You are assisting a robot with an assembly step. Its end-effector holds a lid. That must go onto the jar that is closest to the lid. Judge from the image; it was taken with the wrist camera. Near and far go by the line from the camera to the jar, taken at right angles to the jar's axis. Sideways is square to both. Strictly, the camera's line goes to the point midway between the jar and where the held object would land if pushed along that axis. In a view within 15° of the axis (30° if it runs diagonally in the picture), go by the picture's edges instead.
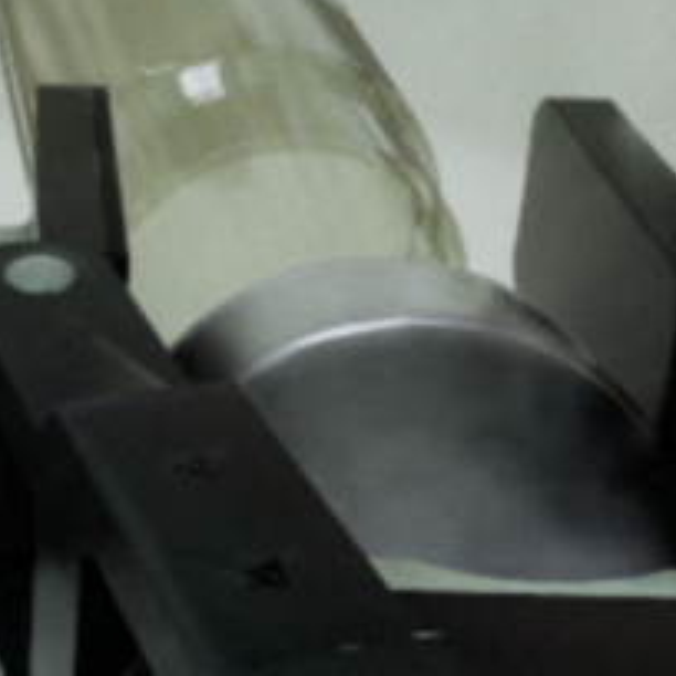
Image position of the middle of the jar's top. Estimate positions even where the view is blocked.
[278, 307]
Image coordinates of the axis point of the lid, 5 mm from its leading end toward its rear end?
[382, 542]
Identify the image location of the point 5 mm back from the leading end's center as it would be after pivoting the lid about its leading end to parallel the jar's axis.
[386, 557]
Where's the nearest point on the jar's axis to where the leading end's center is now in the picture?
[369, 519]
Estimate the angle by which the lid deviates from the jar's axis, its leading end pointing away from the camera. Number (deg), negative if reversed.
17
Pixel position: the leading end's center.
[367, 514]
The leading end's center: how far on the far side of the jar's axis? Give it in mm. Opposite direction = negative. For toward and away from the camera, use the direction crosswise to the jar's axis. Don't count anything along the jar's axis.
-0.6
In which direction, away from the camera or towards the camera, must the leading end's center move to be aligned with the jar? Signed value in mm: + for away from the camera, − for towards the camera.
0.6
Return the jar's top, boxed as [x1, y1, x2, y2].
[84, 139, 469, 462]
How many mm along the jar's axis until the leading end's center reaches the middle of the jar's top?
30.5 mm
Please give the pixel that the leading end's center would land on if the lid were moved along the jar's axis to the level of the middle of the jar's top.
[277, 302]
